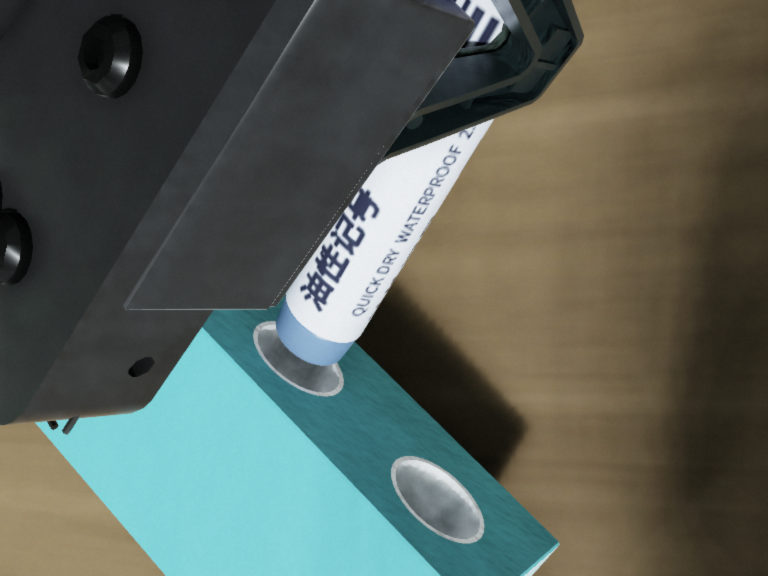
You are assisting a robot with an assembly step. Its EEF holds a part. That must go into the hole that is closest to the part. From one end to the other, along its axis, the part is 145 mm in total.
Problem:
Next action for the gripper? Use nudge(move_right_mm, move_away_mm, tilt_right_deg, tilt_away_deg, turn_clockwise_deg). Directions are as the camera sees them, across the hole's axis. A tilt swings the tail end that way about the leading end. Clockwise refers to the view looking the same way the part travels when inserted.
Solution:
nudge(0.5, -2.1, 3, 9, 0)

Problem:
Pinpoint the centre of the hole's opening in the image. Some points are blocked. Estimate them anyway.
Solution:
(298, 357)

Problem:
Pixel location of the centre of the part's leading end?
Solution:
(308, 338)

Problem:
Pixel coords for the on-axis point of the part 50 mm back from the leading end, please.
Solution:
(420, 139)

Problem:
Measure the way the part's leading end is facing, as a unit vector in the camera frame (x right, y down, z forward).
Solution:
[-0.42, 0.71, 0.56]

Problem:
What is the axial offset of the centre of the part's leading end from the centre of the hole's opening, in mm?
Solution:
4 mm

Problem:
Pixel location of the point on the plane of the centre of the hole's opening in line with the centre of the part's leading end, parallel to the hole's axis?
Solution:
(299, 352)

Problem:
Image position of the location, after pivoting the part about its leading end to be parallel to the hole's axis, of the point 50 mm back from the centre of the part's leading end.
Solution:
(444, 134)

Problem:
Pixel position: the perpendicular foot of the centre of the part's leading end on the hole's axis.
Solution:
(307, 344)
